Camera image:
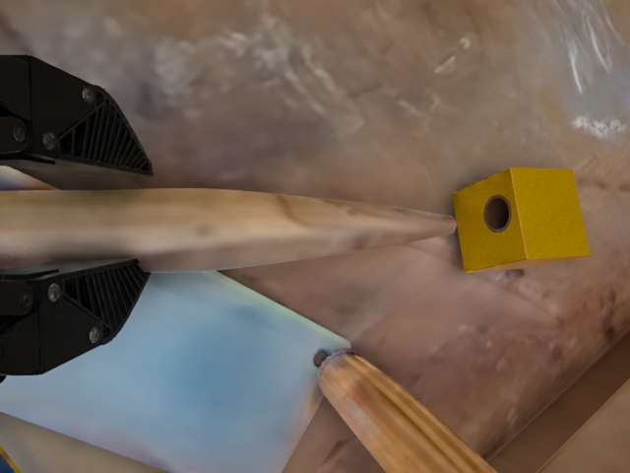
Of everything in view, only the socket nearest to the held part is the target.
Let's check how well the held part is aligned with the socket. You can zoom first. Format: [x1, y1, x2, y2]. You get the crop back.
[350, 120, 540, 310]
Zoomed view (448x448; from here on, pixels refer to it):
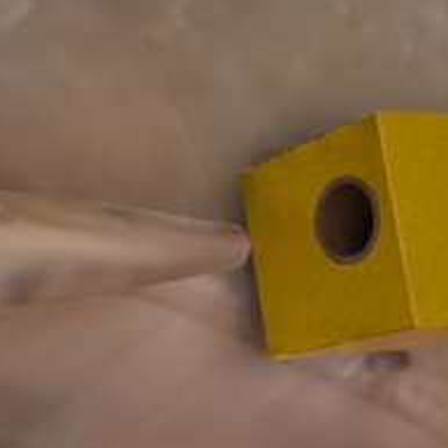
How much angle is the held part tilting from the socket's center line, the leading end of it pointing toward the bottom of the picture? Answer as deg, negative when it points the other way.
0
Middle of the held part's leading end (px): (244, 246)
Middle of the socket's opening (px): (346, 220)
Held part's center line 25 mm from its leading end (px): (141, 248)
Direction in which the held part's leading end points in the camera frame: [0.93, -0.02, 0.38]
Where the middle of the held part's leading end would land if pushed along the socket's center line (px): (345, 243)
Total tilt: 1°
